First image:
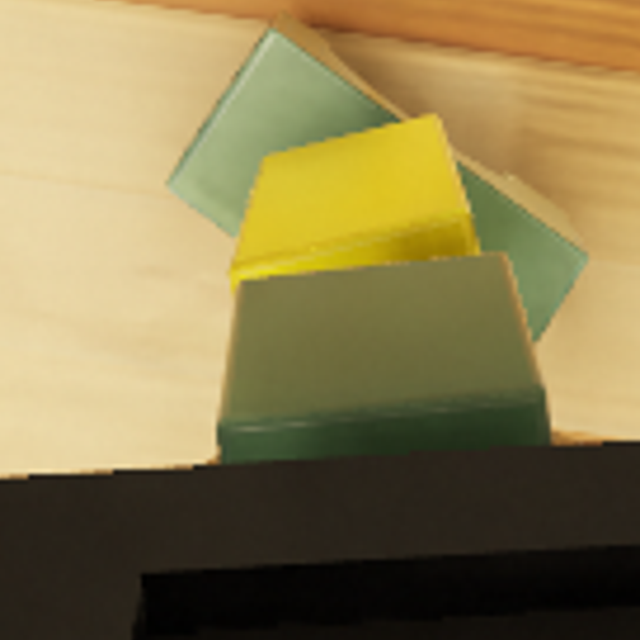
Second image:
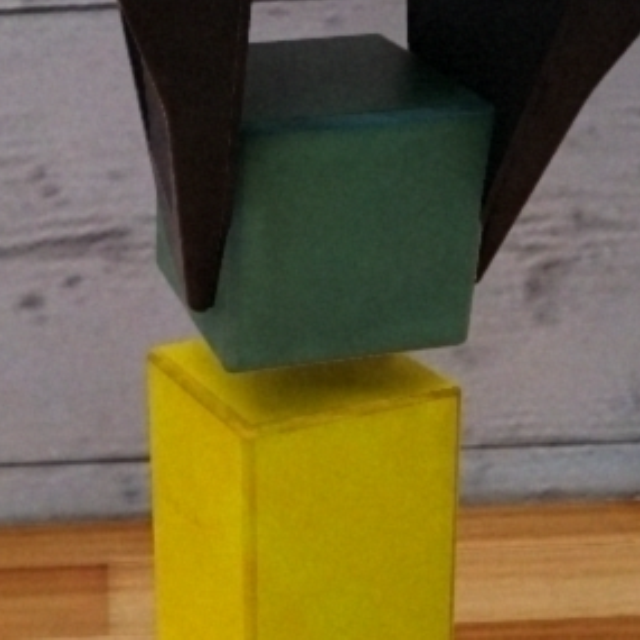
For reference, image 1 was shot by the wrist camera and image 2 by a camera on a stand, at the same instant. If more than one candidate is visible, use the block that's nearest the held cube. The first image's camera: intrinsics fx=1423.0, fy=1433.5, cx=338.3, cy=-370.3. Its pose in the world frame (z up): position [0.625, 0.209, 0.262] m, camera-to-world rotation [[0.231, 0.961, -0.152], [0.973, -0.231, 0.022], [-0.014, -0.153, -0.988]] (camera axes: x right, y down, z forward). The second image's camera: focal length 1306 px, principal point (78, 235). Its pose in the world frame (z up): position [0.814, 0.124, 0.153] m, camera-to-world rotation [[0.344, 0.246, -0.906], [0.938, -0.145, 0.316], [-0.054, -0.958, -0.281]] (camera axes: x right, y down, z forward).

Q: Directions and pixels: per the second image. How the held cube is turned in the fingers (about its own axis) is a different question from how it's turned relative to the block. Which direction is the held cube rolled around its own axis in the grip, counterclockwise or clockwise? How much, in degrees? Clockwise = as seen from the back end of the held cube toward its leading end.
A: Counterclockwise, 2.5°
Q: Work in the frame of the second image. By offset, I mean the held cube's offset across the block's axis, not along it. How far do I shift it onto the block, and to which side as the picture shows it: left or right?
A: 1 mm to the left
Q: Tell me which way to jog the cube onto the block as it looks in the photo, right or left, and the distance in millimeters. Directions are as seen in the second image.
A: Left, 1 millimeter
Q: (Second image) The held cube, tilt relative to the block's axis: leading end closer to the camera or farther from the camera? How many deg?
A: Farther, 7.6°
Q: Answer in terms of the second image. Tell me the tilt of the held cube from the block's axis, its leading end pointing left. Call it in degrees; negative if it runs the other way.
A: 3.6
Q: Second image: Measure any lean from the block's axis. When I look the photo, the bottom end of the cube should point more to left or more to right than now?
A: right
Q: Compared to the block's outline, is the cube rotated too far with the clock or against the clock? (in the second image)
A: with
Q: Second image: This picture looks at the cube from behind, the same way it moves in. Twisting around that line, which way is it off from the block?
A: Clockwise.
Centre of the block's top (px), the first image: (376, 368)
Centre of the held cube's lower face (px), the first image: (384, 397)
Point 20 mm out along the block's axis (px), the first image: (379, 441)
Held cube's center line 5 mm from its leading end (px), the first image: (386, 423)
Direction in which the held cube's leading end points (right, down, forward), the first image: [-0.01, 0.01, 1.00]
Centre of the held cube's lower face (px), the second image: (302, 305)
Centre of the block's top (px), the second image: (296, 364)
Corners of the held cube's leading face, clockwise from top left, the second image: (153, 267), (365, 243), (471, 348), (224, 379)
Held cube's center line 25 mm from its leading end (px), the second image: (315, 108)
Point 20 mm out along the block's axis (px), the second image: (294, 206)
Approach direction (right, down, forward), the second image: [0.05, 0.96, 0.28]
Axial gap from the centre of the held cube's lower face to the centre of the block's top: 8 mm
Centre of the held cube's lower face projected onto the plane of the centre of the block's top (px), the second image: (302, 364)
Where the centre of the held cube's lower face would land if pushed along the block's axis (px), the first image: (383, 371)
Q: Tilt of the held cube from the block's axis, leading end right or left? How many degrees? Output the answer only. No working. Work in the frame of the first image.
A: Left, 1.0°
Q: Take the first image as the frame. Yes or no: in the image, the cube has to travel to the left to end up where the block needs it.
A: Yes
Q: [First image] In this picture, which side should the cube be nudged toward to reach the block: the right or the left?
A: It should be nudged toward the left.
